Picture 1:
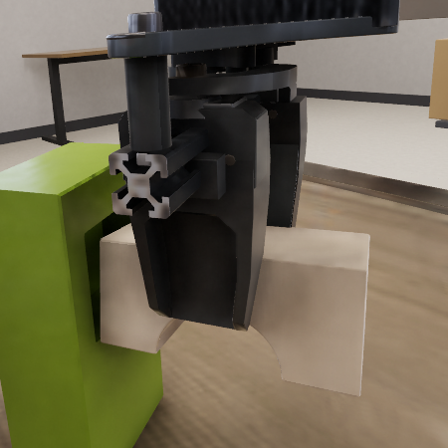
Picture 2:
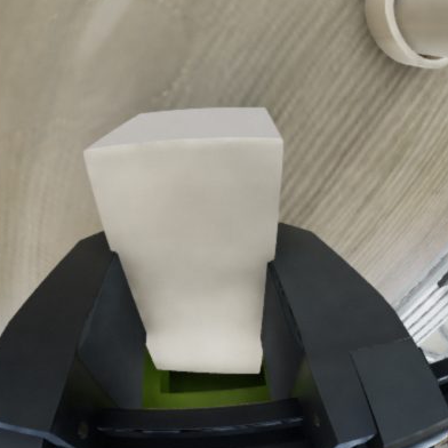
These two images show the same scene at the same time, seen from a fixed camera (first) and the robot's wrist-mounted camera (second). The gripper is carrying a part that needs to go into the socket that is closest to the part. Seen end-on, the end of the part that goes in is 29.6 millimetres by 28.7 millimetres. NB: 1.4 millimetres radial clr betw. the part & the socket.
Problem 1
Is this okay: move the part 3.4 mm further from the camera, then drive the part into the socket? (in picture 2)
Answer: No. That move goes the wrong way. Roll the part 8° anticlockwise, as seen from its back end. Move the part 3.4 mm nearer to the camera. Then guide it straight in.
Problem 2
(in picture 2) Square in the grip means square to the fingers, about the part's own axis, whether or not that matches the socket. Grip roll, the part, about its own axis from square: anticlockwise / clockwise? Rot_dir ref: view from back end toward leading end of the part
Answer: Clockwise
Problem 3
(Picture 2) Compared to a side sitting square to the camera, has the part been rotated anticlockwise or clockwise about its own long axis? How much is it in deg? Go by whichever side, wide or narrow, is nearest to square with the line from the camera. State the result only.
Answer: 10° clockwise
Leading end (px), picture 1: (123, 273)
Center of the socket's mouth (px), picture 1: (119, 263)
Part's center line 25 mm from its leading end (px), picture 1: (207, 286)
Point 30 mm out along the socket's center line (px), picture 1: (222, 278)
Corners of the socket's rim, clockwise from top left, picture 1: (83, 233), (139, 192), (146, 286), (95, 343)
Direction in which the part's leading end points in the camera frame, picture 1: [-0.90, -0.05, 0.43]
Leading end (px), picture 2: (211, 334)
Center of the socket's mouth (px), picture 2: (213, 344)
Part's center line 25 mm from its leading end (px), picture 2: (204, 275)
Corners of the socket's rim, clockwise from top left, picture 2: (164, 310), (257, 303), (275, 384), (159, 393)
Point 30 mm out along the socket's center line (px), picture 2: (207, 271)
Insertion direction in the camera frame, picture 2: [0.03, 0.78, 0.63]
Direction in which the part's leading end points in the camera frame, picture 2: [0.04, 0.77, 0.63]
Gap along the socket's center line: 0.9 mm
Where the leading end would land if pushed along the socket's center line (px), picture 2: (211, 336)
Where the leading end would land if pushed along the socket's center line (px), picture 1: (120, 273)
